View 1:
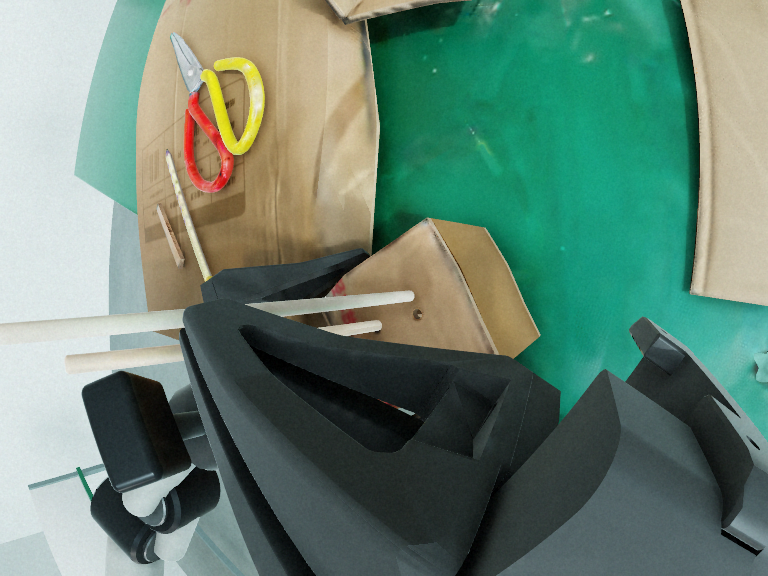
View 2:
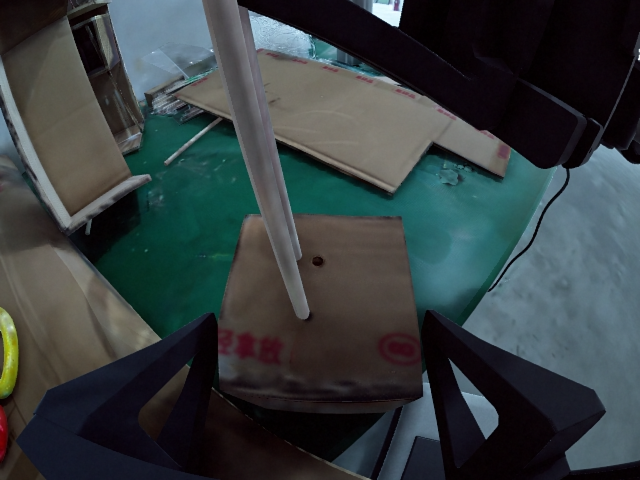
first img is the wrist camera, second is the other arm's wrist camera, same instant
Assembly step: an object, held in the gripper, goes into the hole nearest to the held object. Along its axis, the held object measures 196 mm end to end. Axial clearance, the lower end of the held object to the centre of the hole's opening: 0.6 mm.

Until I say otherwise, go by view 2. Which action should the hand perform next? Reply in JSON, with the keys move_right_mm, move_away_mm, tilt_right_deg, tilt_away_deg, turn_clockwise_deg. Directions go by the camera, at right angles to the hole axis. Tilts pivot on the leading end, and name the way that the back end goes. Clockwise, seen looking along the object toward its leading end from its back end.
{"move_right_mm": 8.2, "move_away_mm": -2.5, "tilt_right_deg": 4, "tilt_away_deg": 2, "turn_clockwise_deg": 0}

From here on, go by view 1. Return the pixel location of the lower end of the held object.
[410, 295]

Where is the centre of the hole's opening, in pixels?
[417, 314]

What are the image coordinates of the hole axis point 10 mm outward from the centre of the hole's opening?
[406, 317]

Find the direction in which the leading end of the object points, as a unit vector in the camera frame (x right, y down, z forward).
[0.60, -0.04, 0.80]

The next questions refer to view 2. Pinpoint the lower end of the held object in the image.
[296, 256]

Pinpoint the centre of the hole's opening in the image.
[317, 261]

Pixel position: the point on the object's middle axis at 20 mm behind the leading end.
[287, 224]

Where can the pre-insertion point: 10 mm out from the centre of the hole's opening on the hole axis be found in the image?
[316, 245]

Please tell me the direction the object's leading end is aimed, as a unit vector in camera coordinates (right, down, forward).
[0.08, 0.60, 0.79]

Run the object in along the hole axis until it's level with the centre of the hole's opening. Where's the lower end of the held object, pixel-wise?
[296, 257]

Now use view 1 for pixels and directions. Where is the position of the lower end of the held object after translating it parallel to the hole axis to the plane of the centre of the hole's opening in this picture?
[411, 295]
